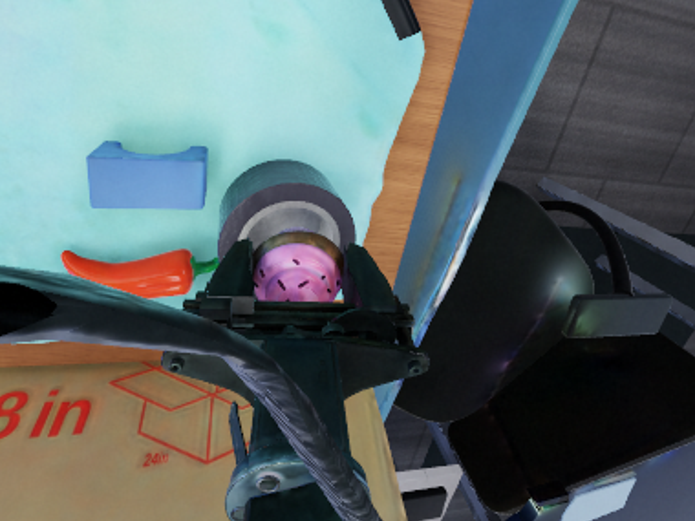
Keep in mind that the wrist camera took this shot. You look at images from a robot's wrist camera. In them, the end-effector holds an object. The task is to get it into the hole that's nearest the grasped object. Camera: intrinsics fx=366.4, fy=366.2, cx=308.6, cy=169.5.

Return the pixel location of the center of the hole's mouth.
(289, 247)
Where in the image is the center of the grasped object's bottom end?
(296, 248)
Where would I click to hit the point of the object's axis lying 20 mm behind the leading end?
(297, 269)
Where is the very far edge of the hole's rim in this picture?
(300, 282)
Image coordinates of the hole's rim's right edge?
(332, 233)
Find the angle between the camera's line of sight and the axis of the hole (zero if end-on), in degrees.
34°
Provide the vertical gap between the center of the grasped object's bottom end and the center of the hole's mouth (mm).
3 mm
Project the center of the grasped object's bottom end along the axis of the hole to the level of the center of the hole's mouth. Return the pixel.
(295, 245)
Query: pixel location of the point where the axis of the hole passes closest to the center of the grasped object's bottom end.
(290, 250)
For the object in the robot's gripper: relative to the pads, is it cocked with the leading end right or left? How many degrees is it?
0°
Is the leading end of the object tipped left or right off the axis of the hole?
Right
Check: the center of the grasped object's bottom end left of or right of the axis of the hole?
Right
